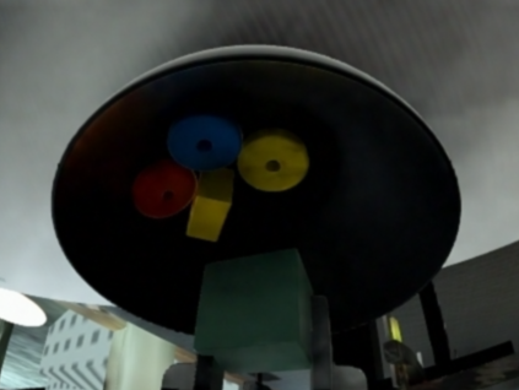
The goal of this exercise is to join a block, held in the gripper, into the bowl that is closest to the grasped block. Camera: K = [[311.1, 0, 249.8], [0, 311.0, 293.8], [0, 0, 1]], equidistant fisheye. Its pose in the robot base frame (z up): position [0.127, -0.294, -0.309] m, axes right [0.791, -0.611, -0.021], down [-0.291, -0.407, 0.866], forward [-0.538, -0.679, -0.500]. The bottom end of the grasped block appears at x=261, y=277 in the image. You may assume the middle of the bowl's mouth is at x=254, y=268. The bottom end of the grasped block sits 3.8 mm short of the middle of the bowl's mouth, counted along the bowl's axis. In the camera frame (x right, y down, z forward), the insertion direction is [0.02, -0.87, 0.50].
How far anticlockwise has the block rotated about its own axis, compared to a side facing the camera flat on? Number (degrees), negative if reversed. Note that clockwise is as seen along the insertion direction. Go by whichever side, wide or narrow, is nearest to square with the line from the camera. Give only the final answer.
20.2
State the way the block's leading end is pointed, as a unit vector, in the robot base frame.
[0.03, -0.02, -1.00]
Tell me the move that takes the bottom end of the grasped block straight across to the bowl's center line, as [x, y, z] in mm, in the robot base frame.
[-2.0, 2.1, 0.0]
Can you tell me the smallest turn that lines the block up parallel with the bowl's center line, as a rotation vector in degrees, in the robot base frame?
[1, 1, 0]
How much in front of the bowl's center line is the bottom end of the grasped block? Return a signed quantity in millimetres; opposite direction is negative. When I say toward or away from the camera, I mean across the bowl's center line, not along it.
-1
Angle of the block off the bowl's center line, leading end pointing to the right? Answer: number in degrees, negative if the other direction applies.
2.0
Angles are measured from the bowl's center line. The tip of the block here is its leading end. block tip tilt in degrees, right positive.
2.0
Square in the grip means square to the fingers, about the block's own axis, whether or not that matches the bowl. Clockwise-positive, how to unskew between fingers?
+14.5°
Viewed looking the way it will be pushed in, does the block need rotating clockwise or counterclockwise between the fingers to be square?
clockwise
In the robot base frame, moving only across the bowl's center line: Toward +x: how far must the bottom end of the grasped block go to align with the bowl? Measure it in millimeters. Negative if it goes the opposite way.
-2
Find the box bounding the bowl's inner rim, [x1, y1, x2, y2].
[54, 62, 457, 342]
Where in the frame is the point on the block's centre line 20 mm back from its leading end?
x=259, y=321
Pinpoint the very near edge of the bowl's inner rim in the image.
x=252, y=61
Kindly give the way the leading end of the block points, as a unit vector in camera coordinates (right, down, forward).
[0.06, -0.86, 0.50]
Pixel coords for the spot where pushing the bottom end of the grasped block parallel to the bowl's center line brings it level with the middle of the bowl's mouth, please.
x=261, y=269
